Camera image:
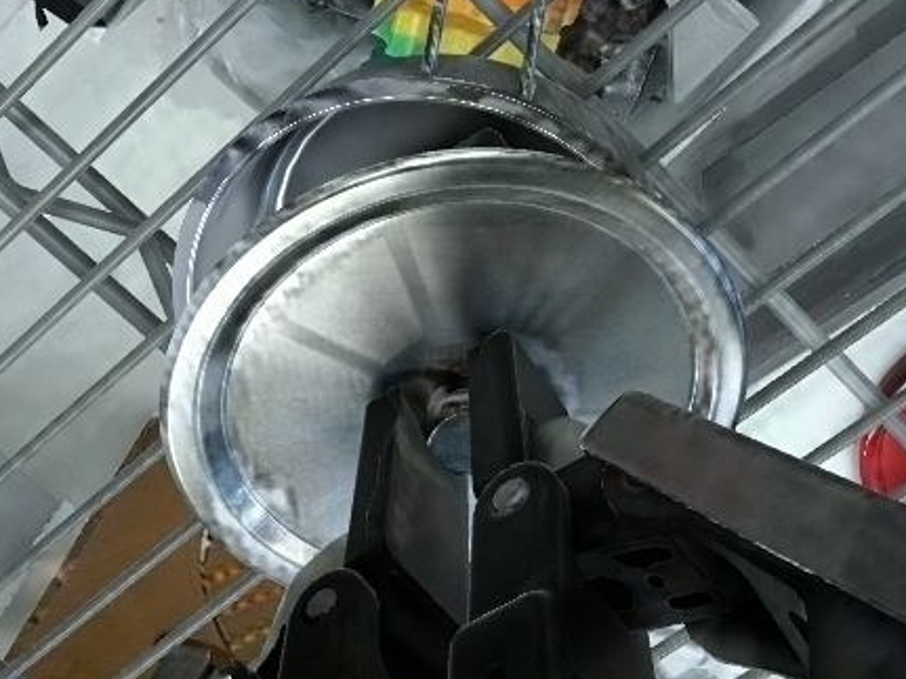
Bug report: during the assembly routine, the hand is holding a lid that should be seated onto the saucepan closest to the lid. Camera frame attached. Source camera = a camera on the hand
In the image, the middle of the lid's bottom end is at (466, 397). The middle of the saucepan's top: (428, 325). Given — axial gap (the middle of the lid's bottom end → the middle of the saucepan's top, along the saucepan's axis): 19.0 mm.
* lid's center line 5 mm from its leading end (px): (468, 418)
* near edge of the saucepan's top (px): (498, 93)
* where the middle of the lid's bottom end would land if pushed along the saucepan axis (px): (484, 332)
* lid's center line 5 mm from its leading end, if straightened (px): (461, 416)
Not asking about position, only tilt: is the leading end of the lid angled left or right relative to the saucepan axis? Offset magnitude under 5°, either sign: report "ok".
left
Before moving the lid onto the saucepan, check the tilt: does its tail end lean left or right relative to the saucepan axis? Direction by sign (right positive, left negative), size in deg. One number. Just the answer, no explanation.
15
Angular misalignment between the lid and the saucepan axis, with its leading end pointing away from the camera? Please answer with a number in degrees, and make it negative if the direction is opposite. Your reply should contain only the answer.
-1
